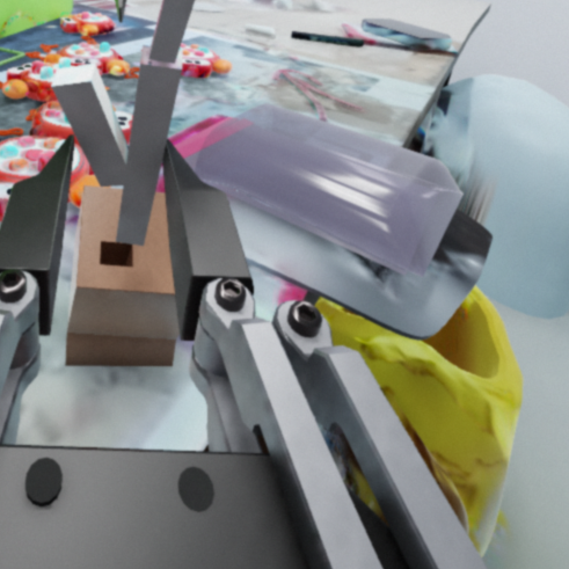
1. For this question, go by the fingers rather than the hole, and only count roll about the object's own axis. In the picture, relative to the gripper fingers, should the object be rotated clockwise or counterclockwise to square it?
It should be rotated counterclockwise.
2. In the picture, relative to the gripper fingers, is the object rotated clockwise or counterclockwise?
It's rotated clockwise.
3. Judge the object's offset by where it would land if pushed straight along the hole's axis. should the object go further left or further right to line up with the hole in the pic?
further left
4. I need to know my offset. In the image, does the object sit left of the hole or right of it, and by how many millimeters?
Right of it, 3.1 mm
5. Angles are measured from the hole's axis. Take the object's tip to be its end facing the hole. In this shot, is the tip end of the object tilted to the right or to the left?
It's tilted to the right.
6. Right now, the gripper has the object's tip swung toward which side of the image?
Right
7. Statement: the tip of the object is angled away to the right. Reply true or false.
true
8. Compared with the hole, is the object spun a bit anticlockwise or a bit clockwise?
clockwise
